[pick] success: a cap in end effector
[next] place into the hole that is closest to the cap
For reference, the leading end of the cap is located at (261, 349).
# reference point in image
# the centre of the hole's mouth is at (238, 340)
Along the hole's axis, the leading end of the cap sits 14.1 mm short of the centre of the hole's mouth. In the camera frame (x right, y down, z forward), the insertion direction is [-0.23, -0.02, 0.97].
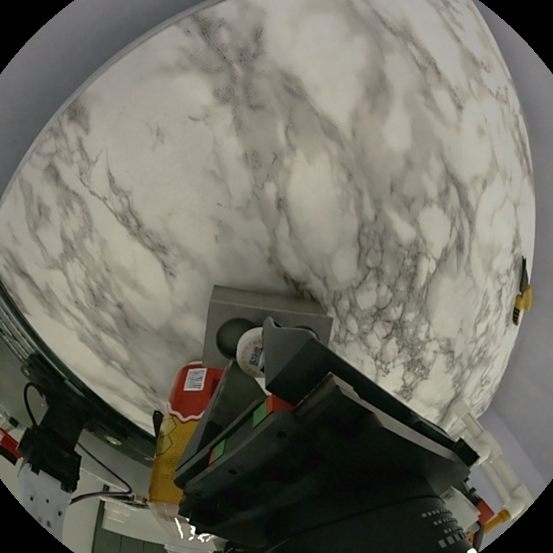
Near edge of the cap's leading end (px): (253, 328)
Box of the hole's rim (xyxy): [215, 317, 260, 360]
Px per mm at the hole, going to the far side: 1.4
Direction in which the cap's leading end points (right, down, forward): [-0.05, -0.10, 0.99]
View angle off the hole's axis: 17 degrees
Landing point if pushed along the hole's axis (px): (258, 343)
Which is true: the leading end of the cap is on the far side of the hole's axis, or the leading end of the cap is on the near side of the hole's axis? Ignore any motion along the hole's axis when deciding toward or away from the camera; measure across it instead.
Far side
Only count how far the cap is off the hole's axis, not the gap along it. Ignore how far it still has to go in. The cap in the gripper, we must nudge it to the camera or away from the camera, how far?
To the camera, 7.6 mm.
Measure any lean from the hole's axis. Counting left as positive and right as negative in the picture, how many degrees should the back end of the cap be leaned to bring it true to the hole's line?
-11°
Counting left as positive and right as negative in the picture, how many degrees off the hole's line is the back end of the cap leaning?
11°
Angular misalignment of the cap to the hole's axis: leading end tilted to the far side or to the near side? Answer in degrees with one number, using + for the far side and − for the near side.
-1
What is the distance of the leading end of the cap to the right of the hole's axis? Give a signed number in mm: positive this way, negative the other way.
11.7
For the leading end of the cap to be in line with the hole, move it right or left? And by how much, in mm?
11.7 mm left
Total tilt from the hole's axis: 11 degrees
